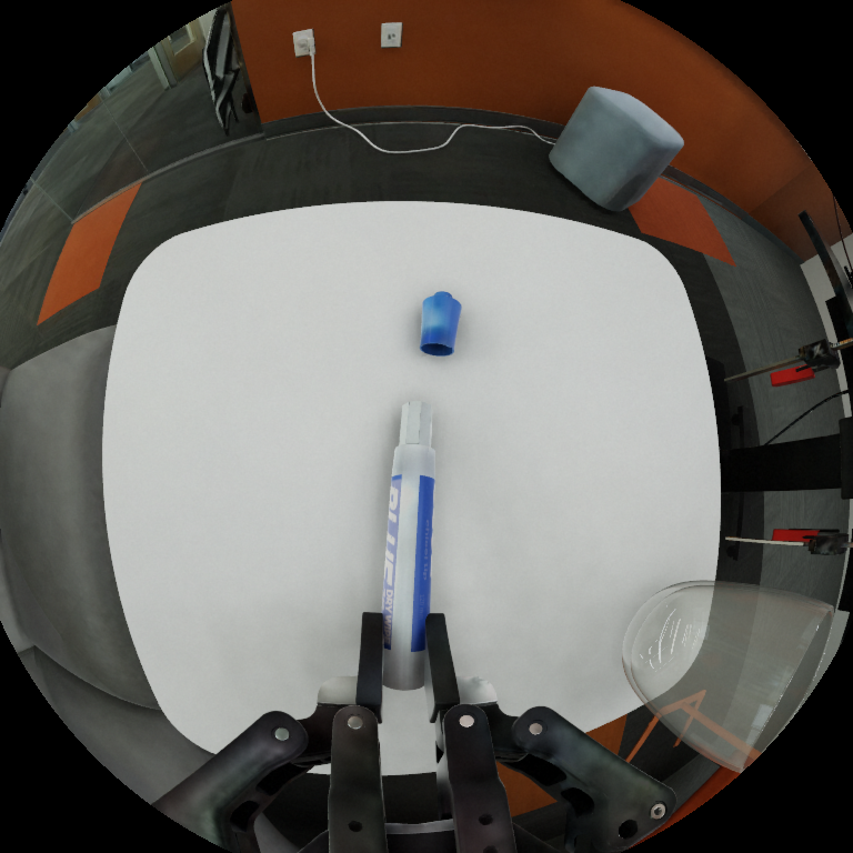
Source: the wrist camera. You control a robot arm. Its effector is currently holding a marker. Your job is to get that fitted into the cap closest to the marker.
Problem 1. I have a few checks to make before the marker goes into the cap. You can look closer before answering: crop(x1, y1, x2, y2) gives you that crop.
crop(310, 300, 530, 520)
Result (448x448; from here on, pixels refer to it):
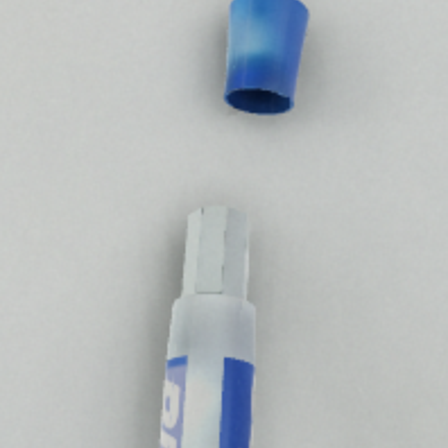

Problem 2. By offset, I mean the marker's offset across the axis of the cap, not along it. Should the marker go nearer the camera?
No
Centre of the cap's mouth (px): [258, 101]
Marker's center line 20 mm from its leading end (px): [213, 312]
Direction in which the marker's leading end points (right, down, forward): [0.05, -0.92, 0.38]
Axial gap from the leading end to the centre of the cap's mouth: 28.4 mm
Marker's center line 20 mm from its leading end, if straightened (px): [207, 316]

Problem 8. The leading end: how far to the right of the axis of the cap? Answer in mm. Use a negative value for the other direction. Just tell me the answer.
-5.1

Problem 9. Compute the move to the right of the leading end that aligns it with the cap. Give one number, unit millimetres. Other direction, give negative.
+5.1
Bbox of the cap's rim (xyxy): [226, 88, 290, 113]
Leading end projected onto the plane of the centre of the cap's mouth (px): [236, 93]

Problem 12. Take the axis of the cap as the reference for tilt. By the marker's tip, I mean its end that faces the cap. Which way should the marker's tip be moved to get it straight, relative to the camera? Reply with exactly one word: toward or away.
toward

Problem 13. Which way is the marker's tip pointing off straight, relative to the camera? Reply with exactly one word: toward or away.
away
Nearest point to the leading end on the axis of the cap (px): [243, 226]
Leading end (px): [219, 220]
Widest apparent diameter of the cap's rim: 64 px
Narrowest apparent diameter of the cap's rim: 24 px
